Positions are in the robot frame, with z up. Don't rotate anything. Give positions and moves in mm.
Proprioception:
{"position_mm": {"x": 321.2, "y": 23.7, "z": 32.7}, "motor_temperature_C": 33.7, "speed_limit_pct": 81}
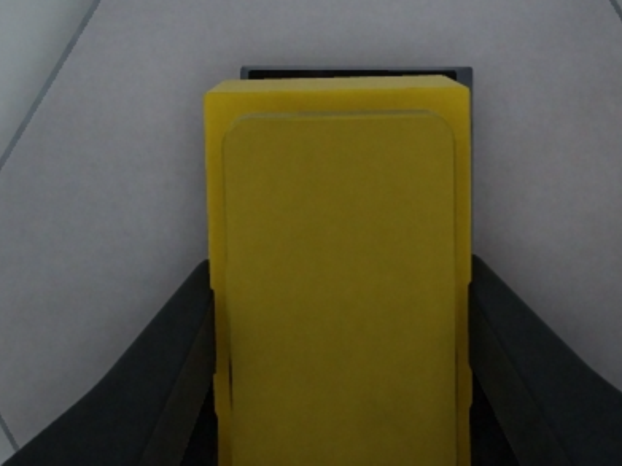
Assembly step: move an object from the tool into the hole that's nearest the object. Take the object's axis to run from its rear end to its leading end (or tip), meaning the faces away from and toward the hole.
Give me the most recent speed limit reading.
81%
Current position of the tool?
{"x": 321.2, "y": 23.7, "z": 32.7}
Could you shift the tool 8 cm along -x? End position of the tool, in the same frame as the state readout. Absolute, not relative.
{"x": 241.2, "y": 23.7, "z": 32.7}
